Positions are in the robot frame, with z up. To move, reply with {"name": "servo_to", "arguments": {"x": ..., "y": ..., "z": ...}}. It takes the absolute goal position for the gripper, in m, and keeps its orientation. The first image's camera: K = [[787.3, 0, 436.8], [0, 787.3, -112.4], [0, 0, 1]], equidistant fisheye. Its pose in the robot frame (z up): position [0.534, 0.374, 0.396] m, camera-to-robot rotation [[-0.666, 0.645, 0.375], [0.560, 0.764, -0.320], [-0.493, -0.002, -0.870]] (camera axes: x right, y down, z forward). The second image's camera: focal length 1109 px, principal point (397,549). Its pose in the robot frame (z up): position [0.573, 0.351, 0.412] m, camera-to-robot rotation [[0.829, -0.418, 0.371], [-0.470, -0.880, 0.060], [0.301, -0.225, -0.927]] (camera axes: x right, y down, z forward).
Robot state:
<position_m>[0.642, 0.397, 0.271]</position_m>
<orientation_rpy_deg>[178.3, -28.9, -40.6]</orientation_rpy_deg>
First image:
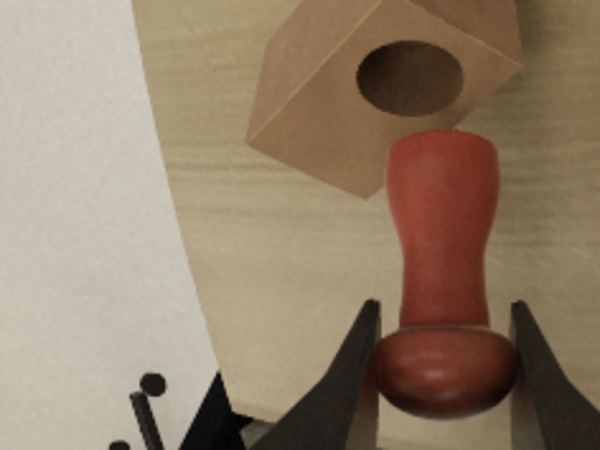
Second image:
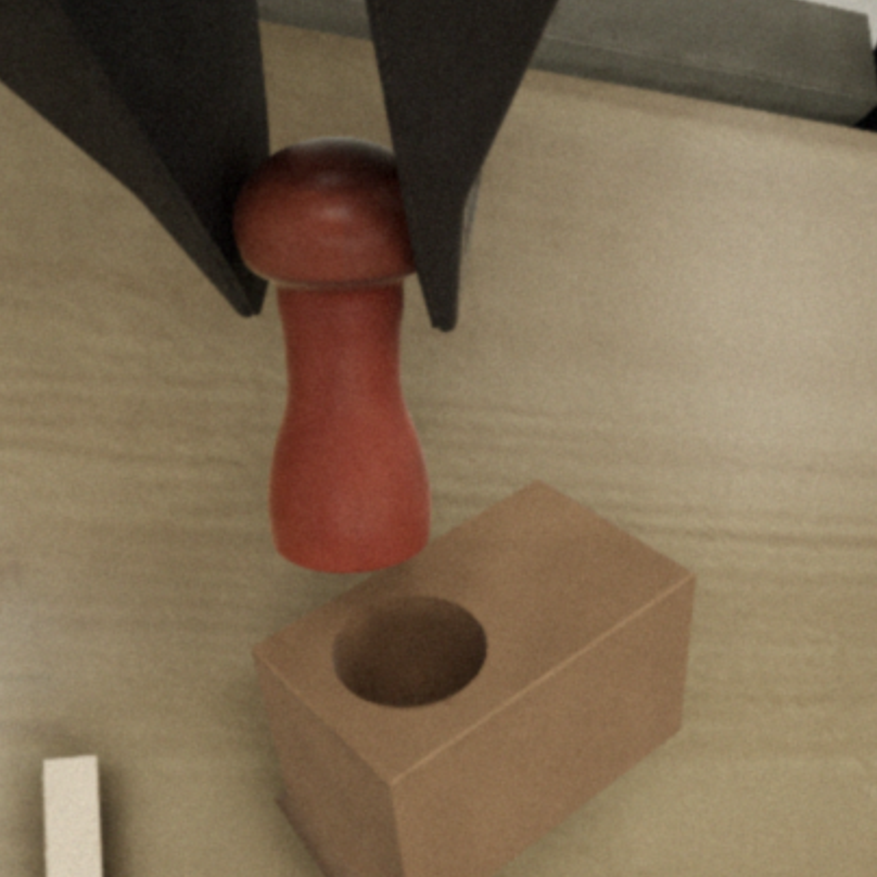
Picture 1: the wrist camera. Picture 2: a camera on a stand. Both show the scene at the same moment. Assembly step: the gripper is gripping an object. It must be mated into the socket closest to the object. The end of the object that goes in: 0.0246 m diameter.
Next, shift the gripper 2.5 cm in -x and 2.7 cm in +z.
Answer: {"name": "servo_to", "arguments": {"x": 0.617, "y": 0.397, "z": 0.298}}
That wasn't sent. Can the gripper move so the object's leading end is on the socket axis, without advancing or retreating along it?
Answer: {"name": "servo_to", "arguments": {"x": 0.646, "y": 0.393, "z": 0.275}}
